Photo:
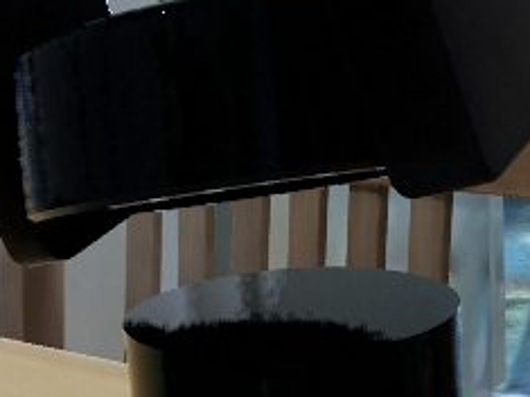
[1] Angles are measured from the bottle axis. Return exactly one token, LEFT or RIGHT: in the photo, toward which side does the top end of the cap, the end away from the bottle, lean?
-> LEFT
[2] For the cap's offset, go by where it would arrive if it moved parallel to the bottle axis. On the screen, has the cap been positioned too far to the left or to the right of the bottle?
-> It has been positioned too far to the left.
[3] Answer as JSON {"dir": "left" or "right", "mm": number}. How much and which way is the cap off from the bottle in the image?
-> {"dir": "left", "mm": 2.8}
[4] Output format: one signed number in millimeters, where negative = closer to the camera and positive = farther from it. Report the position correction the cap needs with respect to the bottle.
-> -1.7
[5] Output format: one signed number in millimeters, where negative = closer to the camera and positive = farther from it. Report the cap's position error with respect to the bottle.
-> 1.7
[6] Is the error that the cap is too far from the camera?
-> Yes
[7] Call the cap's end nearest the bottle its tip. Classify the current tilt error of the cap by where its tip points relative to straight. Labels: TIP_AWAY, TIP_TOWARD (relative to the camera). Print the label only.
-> TIP_TOWARD
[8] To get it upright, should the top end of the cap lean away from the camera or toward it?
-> toward
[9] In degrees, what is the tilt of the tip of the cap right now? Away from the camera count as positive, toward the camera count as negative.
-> -10°
